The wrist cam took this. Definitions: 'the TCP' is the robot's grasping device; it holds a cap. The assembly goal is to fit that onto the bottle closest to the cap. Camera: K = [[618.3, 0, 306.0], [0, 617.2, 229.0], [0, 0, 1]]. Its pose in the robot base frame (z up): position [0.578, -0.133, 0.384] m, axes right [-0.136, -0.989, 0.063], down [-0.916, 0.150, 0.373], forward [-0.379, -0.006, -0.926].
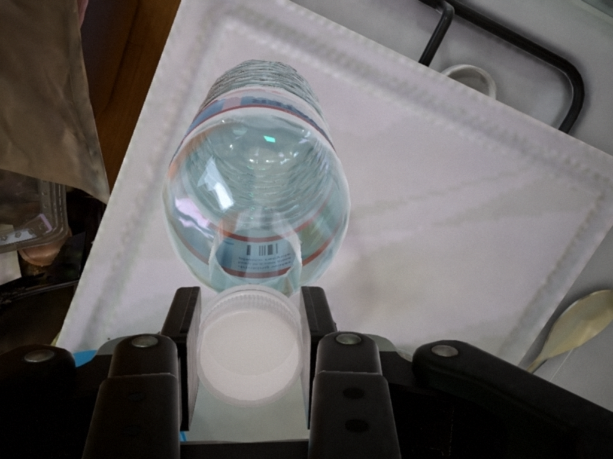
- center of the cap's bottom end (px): (250, 334)
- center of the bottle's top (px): (255, 271)
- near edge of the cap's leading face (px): (252, 283)
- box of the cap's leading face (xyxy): [196, 283, 304, 382]
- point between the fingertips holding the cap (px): (250, 321)
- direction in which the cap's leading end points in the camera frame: [-0.07, -0.25, 0.97]
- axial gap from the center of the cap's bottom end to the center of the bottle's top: 5 mm
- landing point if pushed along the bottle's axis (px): (251, 324)
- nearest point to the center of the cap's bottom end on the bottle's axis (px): (255, 280)
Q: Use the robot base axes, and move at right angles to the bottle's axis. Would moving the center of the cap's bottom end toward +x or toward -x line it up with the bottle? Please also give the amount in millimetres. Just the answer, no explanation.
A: 16 mm +x
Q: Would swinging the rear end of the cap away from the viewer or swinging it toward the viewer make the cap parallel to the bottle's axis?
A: away
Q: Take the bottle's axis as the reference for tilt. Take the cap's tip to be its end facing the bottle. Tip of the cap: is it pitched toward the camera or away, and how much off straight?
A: Away, 7°
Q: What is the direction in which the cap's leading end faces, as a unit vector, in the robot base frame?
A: [-0.13, 0.02, -0.99]
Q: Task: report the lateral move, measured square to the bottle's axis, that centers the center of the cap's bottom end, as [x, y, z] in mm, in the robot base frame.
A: [15.6, -3.8, 0.0]
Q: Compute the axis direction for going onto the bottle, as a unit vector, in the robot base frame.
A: [0.00, 0.00, -1.00]
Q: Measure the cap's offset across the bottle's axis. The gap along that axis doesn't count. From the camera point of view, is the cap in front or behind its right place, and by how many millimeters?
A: Behind, 16 mm
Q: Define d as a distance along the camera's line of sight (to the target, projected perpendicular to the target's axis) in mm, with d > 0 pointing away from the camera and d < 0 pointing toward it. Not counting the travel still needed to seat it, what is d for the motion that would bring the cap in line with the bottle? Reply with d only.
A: -16
